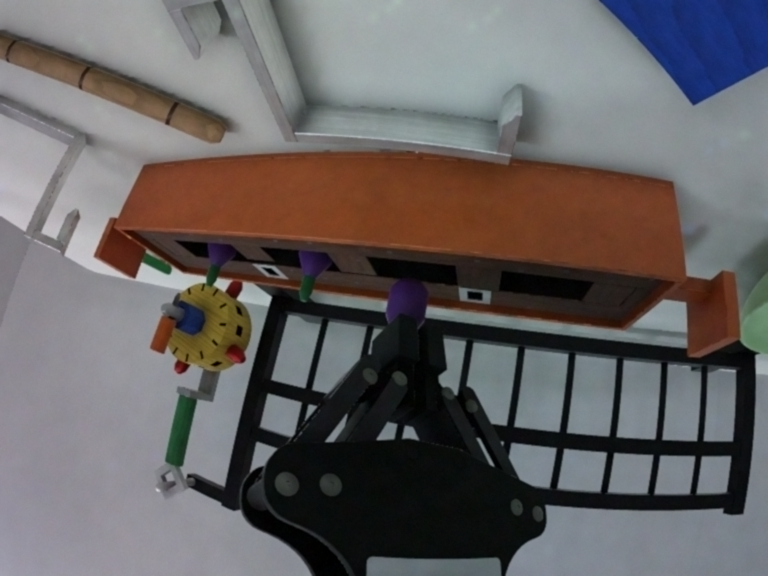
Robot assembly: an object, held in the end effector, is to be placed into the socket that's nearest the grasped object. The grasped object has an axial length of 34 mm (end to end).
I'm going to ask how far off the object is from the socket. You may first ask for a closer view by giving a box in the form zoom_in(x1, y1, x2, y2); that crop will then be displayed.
zoom_in(350, 180, 510, 340)
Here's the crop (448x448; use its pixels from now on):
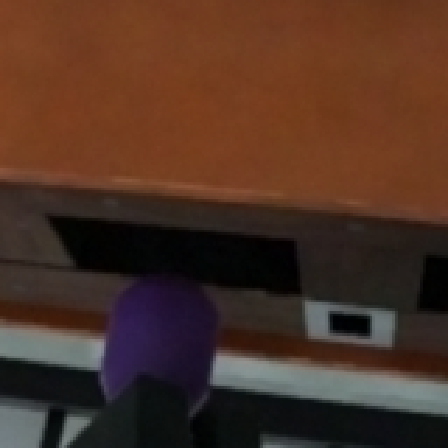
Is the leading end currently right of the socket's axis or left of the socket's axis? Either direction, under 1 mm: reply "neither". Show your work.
Leading end at (171, 291), socket at (175, 257)
Gap along the axis ≈ 6.4 mm
Pushed straight in, it lands at (179, 250)
Its miss has a component of 3.1 px right
Scale that way ≈ 6.94 px/mm
Offset = 3.1 / 6.94 = 0.4 mm
=> neither
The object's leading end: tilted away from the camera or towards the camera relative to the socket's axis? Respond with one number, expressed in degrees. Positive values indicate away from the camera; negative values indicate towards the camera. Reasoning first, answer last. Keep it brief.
Leading end at (171, 291)
10 mm back along its center line: (159, 355)
If it were straight, that would be at (158, 358)
The difference has a component of 2.6 px towards the camera
At about 2.05 px/mm, that's 2.6 / 2.05 = 1.3 mm
Its tail end leans asin(1.3 / 10) = 7° that way, so its leading end points away from the camera
=> 7
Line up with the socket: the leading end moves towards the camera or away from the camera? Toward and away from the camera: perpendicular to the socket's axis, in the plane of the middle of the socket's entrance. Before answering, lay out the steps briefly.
Leading end at (171, 291), socket at (175, 257)
Gap along the axis ≈ 6.4 mm
Pushed straight in, it lands at (179, 250)
Its miss has a component of 8.0 px towards the camera
Scale that way ≈ 2.58 px/mm
Offset = 8.0 / 2.58 = 3.1 mm
=> Away
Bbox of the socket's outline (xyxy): [36, 212, 303, 299]
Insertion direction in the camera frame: [0.20, -0.93, 0.32]
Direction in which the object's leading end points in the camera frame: [0.20, -0.88, 0.43]
